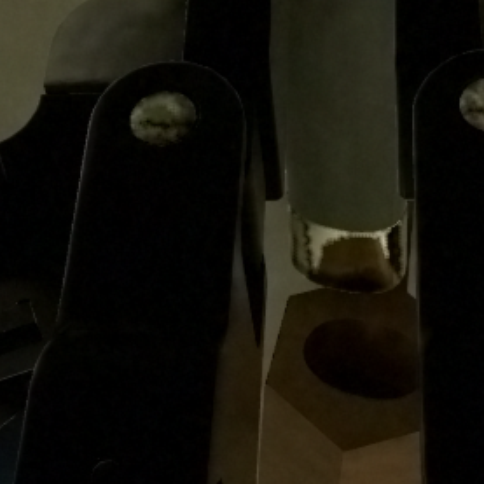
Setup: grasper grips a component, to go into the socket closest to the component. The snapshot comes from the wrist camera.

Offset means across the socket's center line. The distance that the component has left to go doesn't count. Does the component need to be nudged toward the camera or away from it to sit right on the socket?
Toward it
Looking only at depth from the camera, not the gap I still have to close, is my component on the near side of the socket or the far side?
It's on the far side.
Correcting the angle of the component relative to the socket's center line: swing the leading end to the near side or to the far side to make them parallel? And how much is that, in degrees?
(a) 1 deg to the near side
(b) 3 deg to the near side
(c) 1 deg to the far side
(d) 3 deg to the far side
b
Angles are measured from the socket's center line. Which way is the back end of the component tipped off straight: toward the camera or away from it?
The back end is tipped toward the camera.
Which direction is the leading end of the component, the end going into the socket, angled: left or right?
right
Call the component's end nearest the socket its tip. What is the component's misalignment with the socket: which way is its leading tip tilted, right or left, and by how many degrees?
Right, 4 degrees
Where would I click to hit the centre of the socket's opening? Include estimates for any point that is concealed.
(364, 358)
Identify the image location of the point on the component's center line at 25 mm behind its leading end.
(345, 161)
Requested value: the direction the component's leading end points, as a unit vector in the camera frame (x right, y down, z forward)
[0.03, 0.67, 0.74]
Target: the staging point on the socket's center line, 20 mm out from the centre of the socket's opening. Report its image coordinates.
(376, 279)
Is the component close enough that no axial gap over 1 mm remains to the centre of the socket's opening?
no
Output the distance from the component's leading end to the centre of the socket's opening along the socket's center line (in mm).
9
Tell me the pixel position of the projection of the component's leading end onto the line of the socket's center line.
(370, 323)
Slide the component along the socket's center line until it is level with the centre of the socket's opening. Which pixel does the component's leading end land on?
(343, 300)
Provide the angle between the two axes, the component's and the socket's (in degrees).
5
